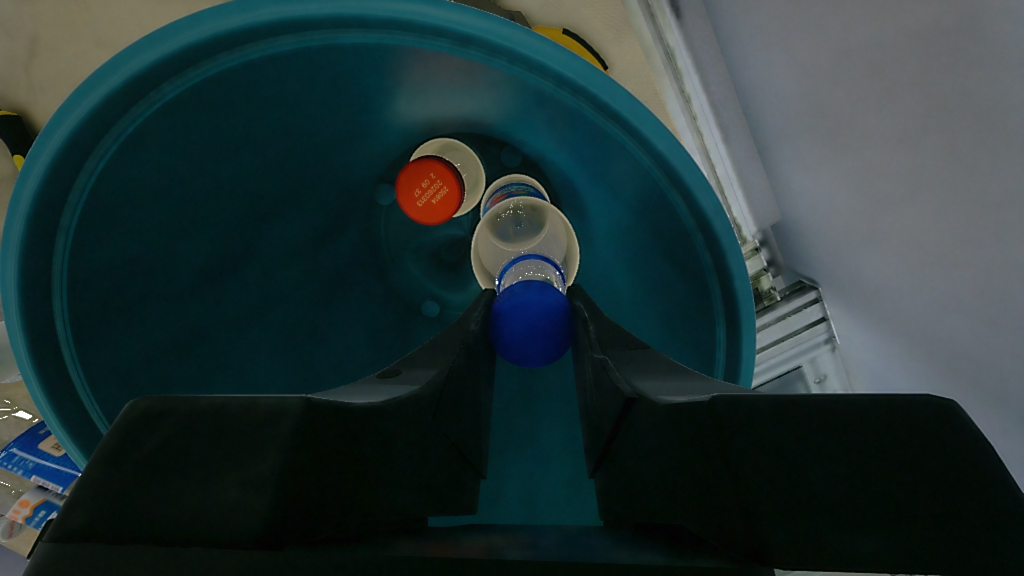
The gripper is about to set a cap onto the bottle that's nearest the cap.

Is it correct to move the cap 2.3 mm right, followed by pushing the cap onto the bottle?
Not yet. Swing the cap's back end 3.7° right, pivoting on its leading end. Then make that move, and push it straight on.
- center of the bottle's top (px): [533, 299]
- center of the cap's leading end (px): [531, 317]
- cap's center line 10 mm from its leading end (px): [531, 330]
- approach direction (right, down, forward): [-0.03, -0.38, 0.92]
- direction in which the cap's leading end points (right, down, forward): [0.04, -0.37, 0.93]
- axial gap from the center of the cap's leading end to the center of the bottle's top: 14.7 mm
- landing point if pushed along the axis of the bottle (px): [528, 301]
